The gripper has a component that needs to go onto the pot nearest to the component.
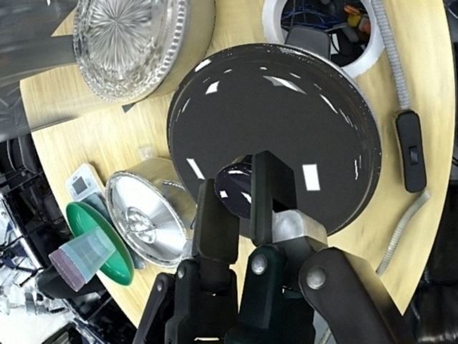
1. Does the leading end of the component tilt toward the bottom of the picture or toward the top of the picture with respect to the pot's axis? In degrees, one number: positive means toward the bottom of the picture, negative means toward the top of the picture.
-8
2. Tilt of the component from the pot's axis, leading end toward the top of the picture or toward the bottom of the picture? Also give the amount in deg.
up, 8 deg
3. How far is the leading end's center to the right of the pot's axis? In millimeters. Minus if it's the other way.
-1.0
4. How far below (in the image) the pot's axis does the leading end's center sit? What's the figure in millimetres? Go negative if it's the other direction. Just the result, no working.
-0.1
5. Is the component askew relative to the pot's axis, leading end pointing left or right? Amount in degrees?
left, 1 deg
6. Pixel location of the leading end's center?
(262,163)
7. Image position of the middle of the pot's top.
(269,157)
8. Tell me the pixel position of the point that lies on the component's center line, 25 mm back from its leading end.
(246,191)
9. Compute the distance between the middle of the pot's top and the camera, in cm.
13.3 cm
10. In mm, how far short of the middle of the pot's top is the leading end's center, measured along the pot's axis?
9.6 mm
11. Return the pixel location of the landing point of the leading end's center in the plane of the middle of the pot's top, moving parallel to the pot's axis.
(268,156)
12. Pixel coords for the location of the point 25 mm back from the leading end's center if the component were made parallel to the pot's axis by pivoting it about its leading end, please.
(245,184)
